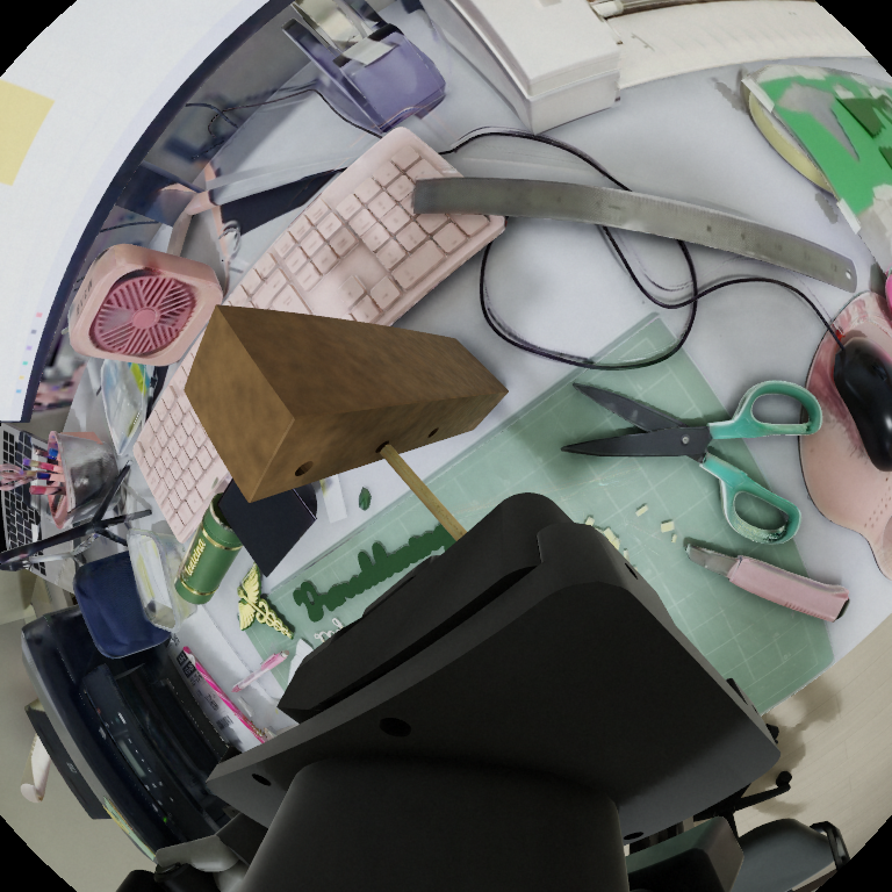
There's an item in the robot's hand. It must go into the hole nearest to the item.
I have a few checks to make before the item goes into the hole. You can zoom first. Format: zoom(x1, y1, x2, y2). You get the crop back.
zoom(330, 370, 450, 490)
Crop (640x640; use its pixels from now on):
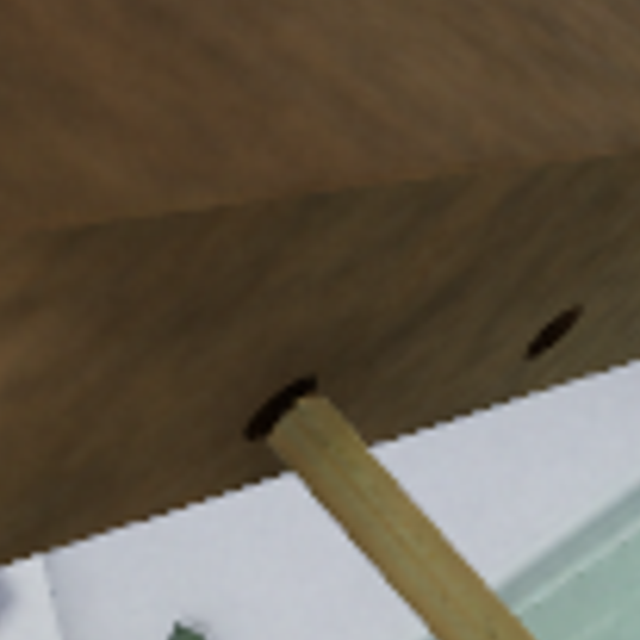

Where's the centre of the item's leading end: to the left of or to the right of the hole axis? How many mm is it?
0 mm

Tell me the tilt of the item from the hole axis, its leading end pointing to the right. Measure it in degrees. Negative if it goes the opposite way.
-0.1
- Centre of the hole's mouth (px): (281, 408)
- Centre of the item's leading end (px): (291, 414)
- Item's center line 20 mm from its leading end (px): (468, 619)
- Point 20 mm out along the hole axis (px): (456, 611)
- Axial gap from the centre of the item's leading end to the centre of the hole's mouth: 1 mm
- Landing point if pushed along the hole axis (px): (283, 405)
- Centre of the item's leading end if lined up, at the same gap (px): (288, 417)
